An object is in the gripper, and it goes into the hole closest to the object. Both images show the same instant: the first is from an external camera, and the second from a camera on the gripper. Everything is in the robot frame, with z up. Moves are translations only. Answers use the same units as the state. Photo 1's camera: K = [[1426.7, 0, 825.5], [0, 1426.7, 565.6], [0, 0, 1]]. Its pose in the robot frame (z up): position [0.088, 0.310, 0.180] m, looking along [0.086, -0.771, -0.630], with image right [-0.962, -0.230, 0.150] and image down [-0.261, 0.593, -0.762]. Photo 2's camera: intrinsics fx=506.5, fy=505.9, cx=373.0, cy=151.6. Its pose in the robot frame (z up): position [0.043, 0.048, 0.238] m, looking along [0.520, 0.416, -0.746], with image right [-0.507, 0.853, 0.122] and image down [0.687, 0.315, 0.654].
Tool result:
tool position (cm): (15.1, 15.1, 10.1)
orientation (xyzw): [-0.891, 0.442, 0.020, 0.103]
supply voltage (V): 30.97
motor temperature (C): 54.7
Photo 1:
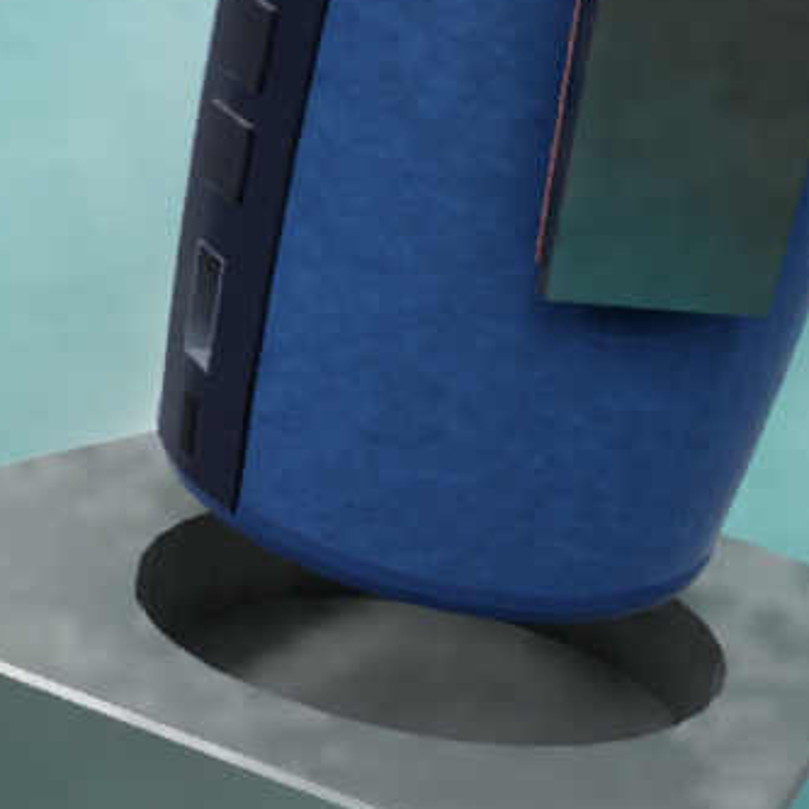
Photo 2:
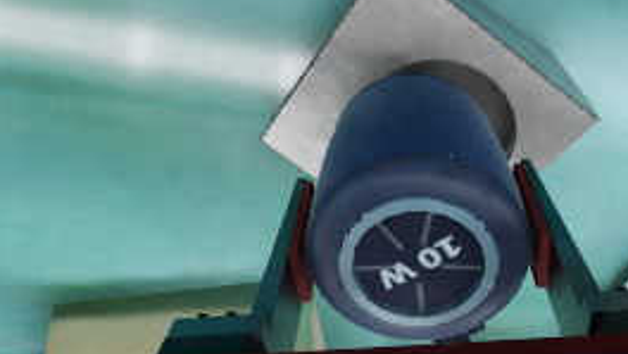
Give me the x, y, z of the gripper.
(15.1, 15.1, 10.1)
